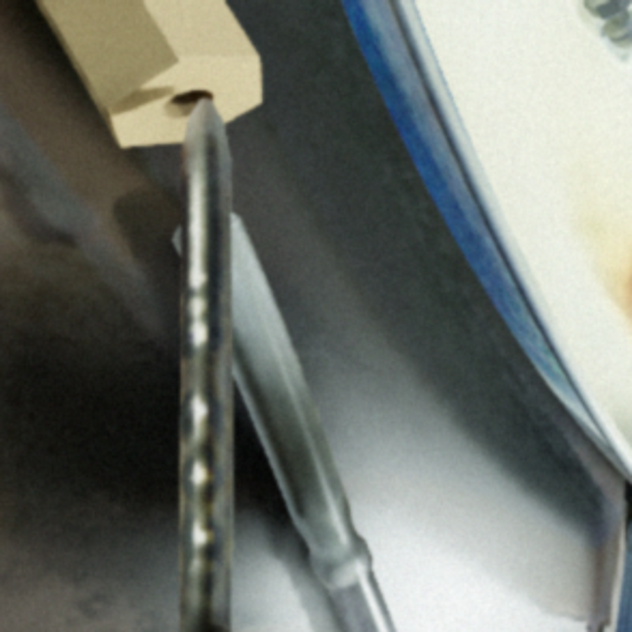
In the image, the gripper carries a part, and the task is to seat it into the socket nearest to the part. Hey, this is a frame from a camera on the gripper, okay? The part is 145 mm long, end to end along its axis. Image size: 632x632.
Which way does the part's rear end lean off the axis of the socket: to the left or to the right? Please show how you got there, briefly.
Leading end at (205, 101)
30 mm back along its center line: (201, 371)
If it were straight, that would be at (340, 367)
The difference has a component of 125.4 px to the left
At about 12.07 px/mm, that's 125.4 / 12.07 = 10.4 mm
Its rear end leans asin(10.4 / 30) = 20° that way, so its leading end points to the right
So: Left

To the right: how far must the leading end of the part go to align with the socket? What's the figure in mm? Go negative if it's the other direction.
-1.5

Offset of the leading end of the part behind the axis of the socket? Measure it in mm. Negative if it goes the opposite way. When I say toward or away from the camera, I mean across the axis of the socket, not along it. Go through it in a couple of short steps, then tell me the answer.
Leading end at (205, 101), socket at (187, 104)
Gap along the axis ≈ 2.6 mm
Pushed straight in, it lands at (194, 82)
Its miss has a component of 18.2 px toward the viewer
Scale that way ≈ 5.09 px/mm
Offset = 18.2 / 5.09 = 3.6 mm
So: -3.6

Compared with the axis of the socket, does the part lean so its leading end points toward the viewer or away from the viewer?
Away
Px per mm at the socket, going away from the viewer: 4.9
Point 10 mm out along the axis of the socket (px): (229, 180)
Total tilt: 23°
